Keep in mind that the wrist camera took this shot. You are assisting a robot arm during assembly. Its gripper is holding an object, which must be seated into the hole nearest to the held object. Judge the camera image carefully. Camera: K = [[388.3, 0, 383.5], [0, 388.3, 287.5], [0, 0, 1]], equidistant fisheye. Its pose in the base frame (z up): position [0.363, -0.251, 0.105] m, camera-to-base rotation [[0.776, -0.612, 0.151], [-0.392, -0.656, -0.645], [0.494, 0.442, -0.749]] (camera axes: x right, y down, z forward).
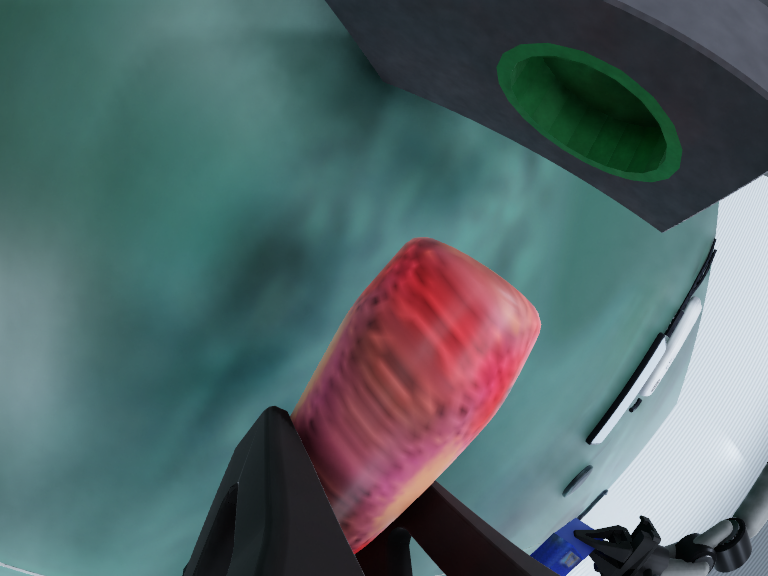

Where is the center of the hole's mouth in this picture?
(586, 119)
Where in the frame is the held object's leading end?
(480, 275)
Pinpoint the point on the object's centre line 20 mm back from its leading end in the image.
(412, 375)
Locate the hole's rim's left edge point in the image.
(509, 76)
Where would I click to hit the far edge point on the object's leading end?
(476, 283)
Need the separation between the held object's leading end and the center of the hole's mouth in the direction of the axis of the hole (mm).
34
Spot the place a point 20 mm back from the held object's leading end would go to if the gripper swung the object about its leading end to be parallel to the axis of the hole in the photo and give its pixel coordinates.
(415, 372)
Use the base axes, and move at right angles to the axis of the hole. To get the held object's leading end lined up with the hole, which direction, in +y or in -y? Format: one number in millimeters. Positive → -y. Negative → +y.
1
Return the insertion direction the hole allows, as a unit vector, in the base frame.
[0.90, 0.44, 0.00]
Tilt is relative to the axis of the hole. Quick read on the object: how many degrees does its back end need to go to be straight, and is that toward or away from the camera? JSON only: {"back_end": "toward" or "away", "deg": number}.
{"back_end": "away", "deg": 7}
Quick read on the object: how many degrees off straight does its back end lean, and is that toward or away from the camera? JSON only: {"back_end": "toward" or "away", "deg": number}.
{"back_end": "toward", "deg": 7}
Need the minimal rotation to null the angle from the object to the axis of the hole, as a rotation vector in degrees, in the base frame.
[2, -4, 6]
